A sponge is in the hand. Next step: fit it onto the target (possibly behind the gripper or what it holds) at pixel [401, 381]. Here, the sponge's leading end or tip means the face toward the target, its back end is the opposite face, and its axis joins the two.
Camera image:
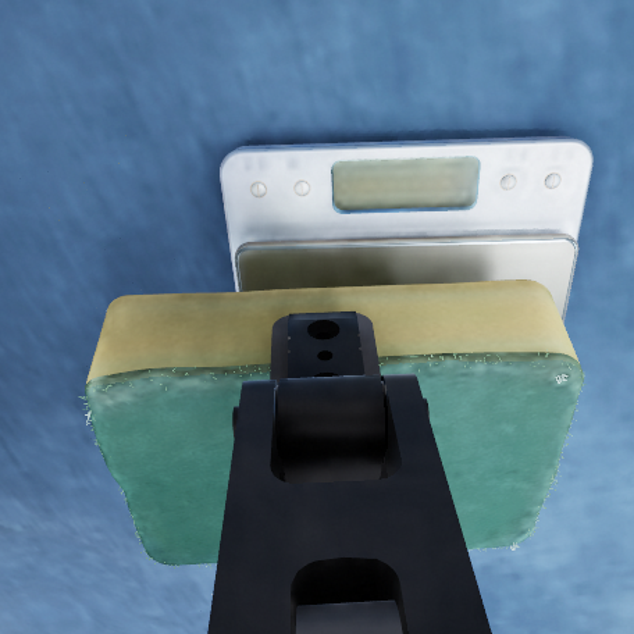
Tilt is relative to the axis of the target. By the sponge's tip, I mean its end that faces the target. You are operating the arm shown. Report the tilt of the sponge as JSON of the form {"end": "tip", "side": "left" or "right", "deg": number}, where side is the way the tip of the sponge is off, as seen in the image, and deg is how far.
{"end": "tip", "side": "left", "deg": 3}
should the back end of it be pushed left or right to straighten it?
left
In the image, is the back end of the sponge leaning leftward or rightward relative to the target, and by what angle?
Rightward, 3°
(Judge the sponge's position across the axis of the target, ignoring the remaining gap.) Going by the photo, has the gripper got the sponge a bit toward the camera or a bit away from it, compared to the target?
A bit toward the camera, 18 mm.
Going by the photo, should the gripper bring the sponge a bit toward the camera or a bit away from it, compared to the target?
A bit away from the camera, 18 mm.
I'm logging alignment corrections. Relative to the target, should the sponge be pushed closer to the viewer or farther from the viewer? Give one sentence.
It should be pushed farther from the viewer.
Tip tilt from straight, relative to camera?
6° toward the camera.
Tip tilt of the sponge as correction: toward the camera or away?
As correction, the tip should be tilted 6° away from the camera.
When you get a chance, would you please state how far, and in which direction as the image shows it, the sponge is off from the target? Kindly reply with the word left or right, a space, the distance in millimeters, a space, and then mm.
left 20 mm
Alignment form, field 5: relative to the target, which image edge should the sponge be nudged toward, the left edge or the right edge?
Right edge
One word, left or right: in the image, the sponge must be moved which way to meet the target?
right
